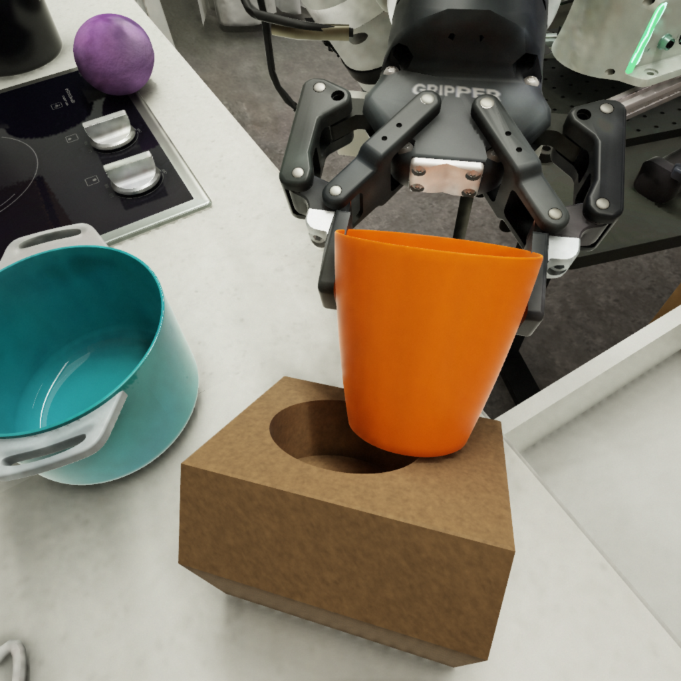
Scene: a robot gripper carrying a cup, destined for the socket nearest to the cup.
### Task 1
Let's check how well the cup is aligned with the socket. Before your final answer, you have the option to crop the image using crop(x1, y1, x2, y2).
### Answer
crop(160, 170, 570, 580)
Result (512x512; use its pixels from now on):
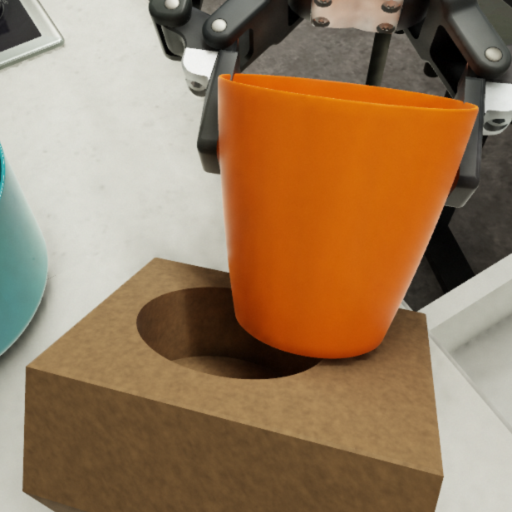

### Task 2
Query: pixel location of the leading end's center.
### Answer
(308, 322)

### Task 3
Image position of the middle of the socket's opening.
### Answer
(233, 326)

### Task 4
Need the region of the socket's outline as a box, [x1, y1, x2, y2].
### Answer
[136, 287, 329, 379]

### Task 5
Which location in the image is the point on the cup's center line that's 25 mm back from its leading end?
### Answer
(318, 254)

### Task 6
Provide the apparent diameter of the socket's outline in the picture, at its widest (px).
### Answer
194

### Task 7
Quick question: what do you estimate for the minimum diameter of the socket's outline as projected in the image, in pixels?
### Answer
89

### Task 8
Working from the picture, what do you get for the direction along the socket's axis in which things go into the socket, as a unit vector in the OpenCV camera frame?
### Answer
[-0.11, 0.95, 0.28]

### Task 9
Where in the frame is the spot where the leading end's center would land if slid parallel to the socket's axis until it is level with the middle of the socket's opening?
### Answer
(307, 327)

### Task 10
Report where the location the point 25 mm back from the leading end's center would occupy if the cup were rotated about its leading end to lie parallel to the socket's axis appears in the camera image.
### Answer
(319, 254)

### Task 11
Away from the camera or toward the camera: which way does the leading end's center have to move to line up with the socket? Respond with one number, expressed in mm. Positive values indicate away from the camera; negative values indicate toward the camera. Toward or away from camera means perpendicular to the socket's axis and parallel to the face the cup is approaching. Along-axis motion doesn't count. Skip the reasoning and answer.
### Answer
-9

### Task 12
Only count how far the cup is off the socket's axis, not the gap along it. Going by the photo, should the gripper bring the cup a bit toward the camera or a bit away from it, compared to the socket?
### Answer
A bit toward the camera, 9 mm.

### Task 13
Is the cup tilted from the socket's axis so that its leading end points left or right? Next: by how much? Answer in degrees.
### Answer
1 degree right

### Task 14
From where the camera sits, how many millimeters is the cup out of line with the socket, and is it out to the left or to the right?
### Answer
25 mm, to the right

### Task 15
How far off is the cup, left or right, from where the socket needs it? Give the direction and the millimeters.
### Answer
25 mm right

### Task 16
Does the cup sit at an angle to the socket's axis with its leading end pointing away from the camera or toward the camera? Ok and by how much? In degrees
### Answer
0 degrees
